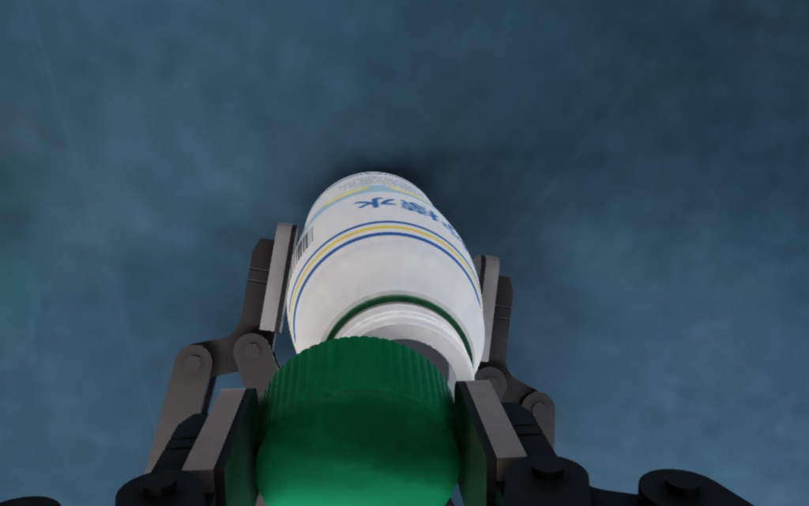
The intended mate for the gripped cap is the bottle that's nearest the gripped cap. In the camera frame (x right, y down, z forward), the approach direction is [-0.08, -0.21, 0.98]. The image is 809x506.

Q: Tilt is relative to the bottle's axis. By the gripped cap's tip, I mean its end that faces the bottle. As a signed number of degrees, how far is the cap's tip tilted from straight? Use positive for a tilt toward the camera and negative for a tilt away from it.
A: +15°

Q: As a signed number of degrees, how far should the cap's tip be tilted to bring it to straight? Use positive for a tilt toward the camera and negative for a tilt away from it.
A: -15°

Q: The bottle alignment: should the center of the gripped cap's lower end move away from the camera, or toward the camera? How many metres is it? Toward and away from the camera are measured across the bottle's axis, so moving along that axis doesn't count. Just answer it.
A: toward, 0.0007 m

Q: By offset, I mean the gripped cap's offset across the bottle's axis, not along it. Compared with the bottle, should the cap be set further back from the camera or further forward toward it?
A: Further forward

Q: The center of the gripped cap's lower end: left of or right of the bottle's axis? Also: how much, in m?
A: left, 0.0100 m

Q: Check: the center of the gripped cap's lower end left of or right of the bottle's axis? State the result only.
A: left

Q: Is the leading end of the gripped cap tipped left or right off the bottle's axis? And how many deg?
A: right, 1 degree

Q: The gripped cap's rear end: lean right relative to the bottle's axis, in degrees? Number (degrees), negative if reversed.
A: -1

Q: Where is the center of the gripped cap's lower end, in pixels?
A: (357,417)

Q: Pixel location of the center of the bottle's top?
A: (400,393)

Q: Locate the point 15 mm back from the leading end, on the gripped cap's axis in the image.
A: (358,466)

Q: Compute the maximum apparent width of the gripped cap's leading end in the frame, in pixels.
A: 195 px

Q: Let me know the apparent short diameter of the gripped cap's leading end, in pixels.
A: 154 px

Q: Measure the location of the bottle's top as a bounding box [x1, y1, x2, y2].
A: [325, 321, 475, 463]

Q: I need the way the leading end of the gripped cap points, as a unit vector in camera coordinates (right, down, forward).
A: [-0.07, -0.45, 0.89]

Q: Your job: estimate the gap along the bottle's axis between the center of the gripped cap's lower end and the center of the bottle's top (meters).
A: 0.0082 m

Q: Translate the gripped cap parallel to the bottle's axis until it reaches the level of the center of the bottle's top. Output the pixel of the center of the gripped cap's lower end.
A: (357,401)

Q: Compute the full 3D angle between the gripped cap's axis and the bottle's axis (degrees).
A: 15 degrees

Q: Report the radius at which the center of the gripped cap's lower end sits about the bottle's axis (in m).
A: 0.0100 m
